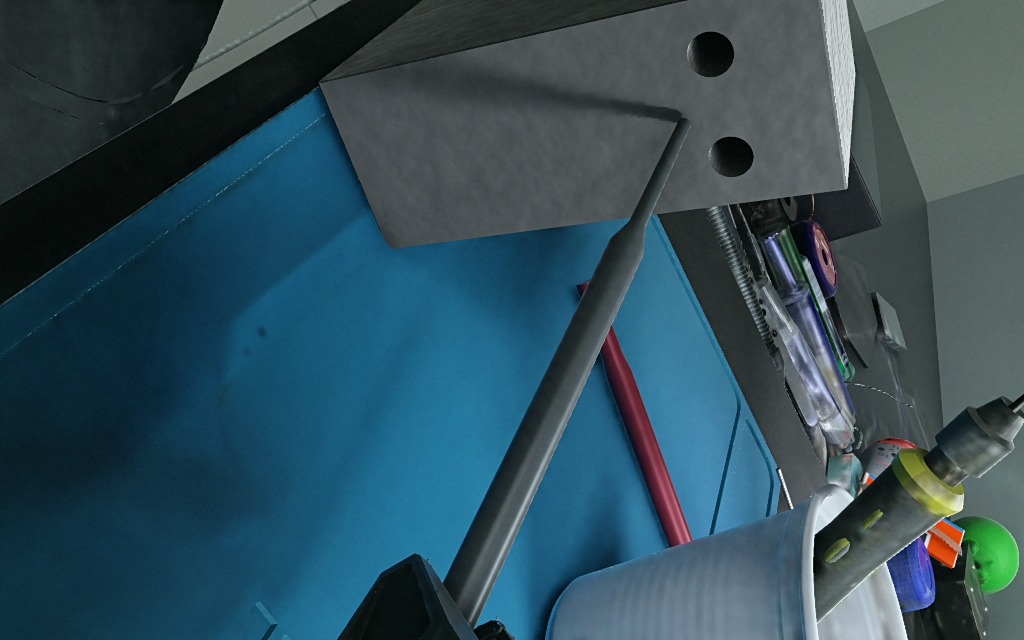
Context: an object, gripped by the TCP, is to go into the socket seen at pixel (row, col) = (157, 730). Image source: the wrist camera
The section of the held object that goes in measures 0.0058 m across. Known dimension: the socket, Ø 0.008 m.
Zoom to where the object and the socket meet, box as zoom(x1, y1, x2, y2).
zoom(580, 20, 810, 250)
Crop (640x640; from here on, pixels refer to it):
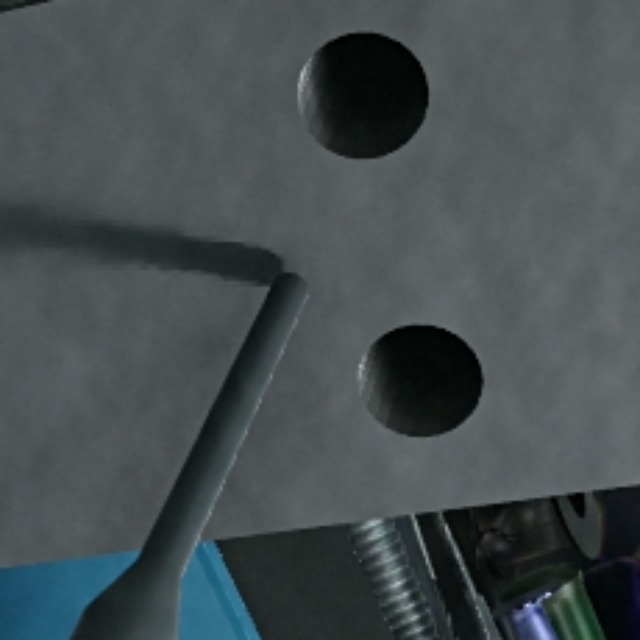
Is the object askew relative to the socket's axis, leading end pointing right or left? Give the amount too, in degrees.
Right, 2.7 degrees
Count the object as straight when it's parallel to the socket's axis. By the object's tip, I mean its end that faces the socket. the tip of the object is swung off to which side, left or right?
right
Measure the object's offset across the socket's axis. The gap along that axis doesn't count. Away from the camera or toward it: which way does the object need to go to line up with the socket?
away
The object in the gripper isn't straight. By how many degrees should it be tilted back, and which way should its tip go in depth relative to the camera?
14.5°, tip away from the camera
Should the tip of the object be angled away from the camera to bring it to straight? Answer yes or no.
yes
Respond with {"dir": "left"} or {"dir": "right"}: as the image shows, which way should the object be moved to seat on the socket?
{"dir": "right"}
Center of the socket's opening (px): [420, 381]
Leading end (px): [290, 288]
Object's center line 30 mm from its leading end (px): [145, 598]
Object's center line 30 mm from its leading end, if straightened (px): [201, 504]
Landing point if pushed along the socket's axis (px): [295, 277]
